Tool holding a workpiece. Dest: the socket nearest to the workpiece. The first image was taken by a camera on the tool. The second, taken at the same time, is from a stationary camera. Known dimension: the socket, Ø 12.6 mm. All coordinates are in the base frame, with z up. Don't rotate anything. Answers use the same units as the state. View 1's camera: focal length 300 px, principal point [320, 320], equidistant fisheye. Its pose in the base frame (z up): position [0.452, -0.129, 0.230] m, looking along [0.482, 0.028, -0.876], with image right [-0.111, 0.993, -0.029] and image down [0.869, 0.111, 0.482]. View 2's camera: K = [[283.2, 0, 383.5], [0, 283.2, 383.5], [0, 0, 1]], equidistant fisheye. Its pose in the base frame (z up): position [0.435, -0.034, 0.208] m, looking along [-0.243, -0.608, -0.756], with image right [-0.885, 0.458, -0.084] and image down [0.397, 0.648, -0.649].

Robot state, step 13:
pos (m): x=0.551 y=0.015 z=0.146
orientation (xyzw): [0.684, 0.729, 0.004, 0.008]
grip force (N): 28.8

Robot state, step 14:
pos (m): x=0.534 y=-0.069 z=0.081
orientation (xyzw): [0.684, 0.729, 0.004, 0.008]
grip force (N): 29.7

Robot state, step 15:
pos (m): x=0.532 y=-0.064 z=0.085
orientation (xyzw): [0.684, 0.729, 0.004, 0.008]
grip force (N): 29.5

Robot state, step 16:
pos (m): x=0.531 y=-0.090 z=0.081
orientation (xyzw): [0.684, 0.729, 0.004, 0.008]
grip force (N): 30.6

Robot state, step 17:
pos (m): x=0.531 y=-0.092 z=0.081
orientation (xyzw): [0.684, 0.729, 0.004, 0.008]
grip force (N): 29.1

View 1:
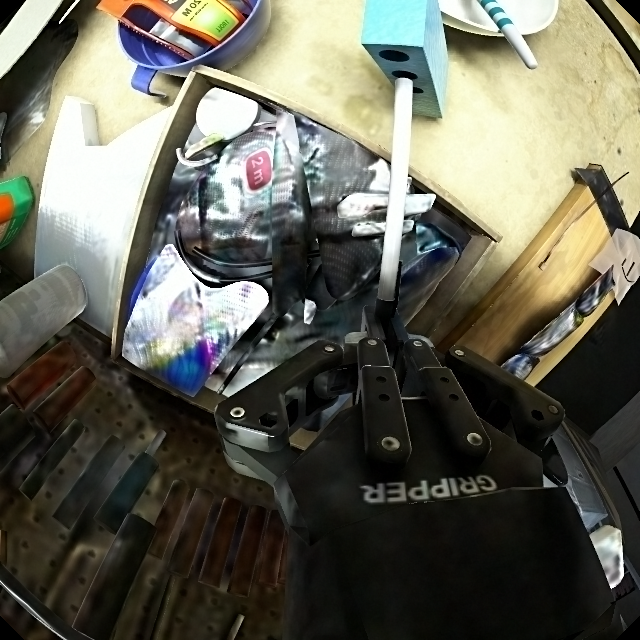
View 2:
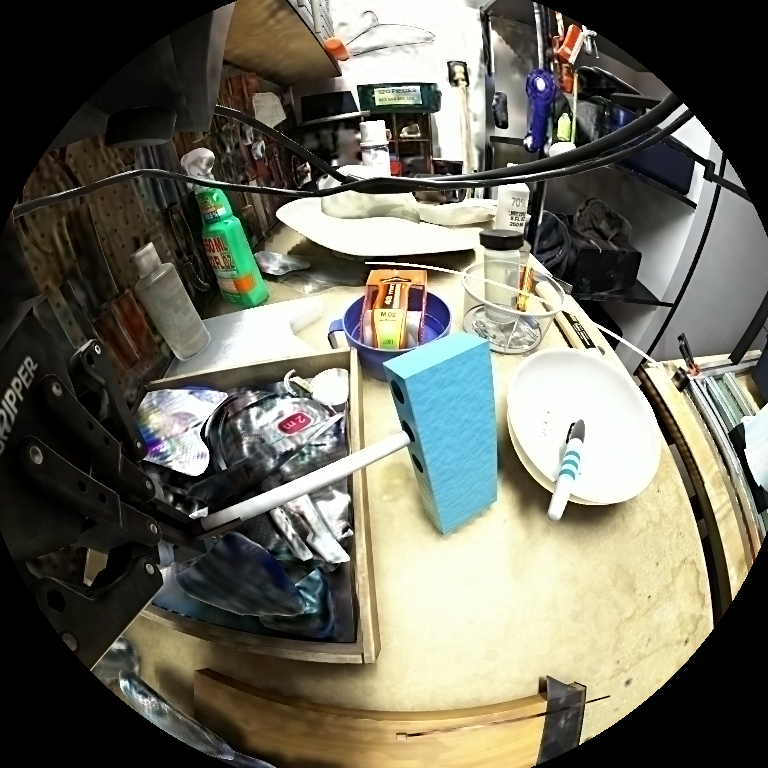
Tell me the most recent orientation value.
[0.684, 0.729, 0.004, 0.008]
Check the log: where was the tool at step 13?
x=0.551 y=0.015 z=0.146
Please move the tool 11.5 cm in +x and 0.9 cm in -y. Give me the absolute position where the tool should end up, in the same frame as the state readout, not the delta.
x=0.646 y=-0.101 z=0.081
